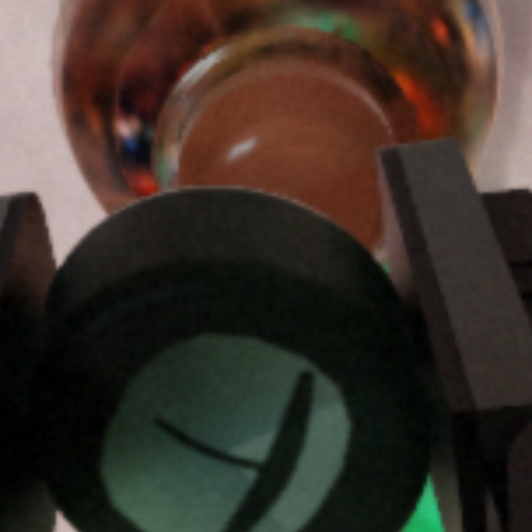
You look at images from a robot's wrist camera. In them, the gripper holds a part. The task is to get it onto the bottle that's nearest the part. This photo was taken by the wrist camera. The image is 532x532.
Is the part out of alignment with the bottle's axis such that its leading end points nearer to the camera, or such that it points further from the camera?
nearer
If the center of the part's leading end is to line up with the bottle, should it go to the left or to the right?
right
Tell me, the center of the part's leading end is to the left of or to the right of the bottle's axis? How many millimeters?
left, 7.6 mm
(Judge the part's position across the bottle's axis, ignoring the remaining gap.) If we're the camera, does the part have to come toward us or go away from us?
away from us
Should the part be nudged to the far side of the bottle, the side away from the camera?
Yes
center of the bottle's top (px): x=291, y=202
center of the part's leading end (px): x=223, y=334
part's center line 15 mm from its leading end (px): x=222, y=444
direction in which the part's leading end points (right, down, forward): [0.07, -0.29, 0.95]
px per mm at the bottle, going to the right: 8.9
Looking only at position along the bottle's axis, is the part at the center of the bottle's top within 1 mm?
no
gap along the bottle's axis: 35.9 mm
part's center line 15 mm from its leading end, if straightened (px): x=225, y=433
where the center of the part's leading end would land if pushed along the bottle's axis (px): x=221, y=176
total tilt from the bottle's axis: 4 degrees
